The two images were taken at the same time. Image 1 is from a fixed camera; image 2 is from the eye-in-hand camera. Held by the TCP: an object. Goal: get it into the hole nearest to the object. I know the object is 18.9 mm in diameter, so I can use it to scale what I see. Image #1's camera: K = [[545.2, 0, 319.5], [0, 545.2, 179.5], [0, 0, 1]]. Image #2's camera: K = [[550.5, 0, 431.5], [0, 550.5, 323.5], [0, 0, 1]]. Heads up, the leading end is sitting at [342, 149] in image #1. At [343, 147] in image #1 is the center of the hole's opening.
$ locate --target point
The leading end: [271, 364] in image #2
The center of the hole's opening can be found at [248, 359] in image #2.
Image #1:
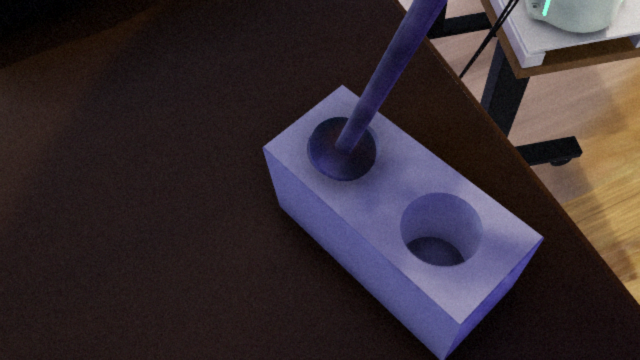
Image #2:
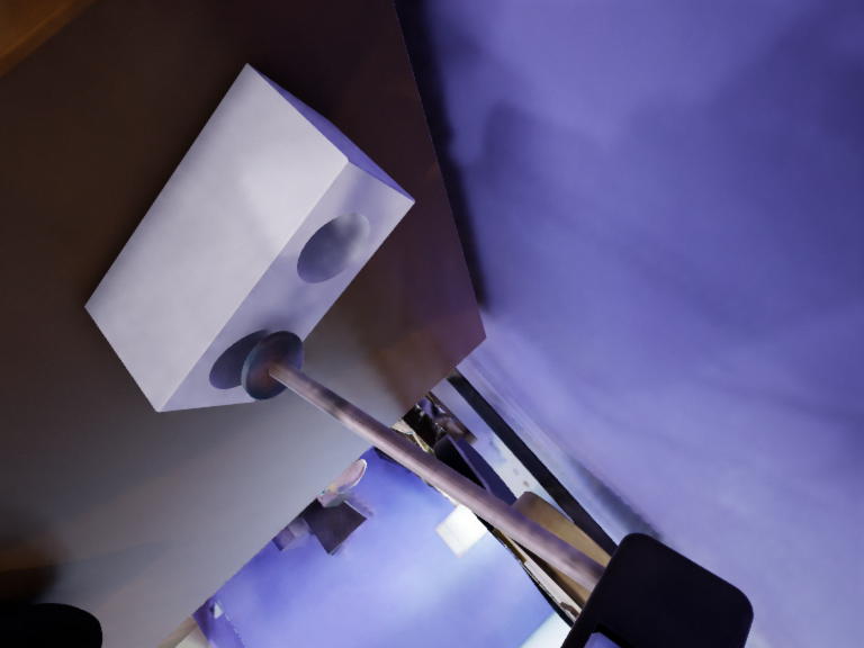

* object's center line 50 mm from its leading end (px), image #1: [402, 48]
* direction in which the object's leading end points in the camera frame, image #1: [-0.20, 0.34, 0.92]
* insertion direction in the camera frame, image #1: [0.08, 0.51, 0.86]
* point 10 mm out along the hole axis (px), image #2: [270, 387]
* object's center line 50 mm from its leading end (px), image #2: [427, 466]
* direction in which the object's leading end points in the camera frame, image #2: [-0.80, -0.41, 0.45]
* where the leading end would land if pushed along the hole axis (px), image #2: [261, 352]
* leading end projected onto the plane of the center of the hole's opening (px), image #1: [342, 158]
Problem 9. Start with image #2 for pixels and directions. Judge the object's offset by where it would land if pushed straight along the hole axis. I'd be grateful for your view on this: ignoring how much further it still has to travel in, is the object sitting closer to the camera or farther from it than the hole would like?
farther
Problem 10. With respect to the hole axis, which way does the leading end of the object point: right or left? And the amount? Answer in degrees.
left, 13°
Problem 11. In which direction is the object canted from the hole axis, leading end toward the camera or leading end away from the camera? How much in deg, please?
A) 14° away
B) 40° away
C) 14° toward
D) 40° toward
A
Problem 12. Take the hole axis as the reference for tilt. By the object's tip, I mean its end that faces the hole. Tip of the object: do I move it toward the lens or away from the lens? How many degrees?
Toward the lens, 14°
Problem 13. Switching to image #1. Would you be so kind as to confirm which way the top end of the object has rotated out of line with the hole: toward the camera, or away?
Toward
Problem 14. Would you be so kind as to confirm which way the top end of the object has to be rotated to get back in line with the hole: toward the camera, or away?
Away
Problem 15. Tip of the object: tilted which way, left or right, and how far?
15° to the left
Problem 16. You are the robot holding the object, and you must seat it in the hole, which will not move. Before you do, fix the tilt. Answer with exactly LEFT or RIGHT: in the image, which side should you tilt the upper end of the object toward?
LEFT
